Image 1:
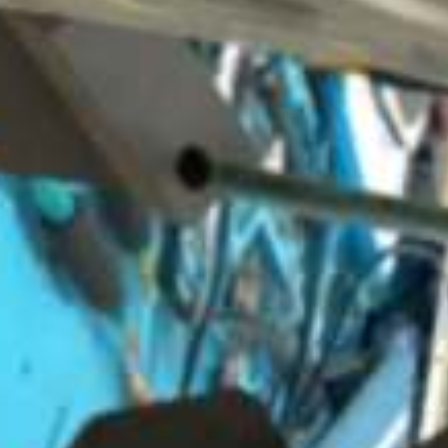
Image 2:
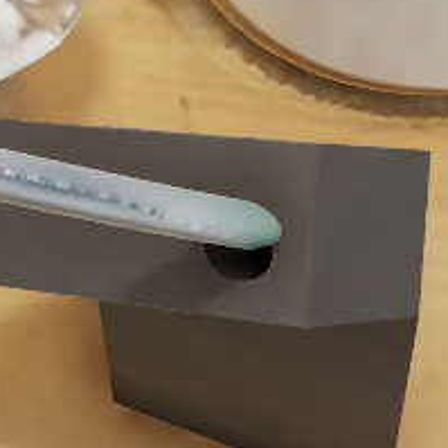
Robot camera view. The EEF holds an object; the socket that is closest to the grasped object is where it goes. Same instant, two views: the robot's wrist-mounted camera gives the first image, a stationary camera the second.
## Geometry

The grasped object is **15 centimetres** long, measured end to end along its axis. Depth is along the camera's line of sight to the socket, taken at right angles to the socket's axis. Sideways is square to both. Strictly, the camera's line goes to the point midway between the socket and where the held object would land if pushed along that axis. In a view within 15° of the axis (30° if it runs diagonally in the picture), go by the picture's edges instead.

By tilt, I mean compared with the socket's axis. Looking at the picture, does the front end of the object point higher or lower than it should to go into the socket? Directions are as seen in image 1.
lower
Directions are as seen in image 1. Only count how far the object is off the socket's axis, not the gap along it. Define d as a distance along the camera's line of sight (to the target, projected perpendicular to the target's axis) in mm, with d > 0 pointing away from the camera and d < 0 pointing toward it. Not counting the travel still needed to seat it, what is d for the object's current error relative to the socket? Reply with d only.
4
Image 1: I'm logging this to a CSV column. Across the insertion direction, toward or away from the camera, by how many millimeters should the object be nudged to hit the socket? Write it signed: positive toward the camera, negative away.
4
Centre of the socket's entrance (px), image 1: (193, 168)
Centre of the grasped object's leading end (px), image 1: (220, 177)
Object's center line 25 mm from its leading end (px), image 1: (300, 197)
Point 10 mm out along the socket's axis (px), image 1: (221, 185)
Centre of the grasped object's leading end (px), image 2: (263, 229)
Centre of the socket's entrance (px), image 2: (237, 249)
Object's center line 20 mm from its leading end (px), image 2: (122, 200)
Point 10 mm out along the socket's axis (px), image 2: (177, 251)
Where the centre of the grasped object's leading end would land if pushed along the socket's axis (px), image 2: (272, 229)
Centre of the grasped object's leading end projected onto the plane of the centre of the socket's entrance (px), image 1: (216, 174)
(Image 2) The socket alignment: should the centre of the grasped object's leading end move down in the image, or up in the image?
Down
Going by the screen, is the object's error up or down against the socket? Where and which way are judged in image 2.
The error is up on the screen.
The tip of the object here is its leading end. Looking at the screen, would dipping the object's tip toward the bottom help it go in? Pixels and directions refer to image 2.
No
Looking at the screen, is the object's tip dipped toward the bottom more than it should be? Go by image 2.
Yes
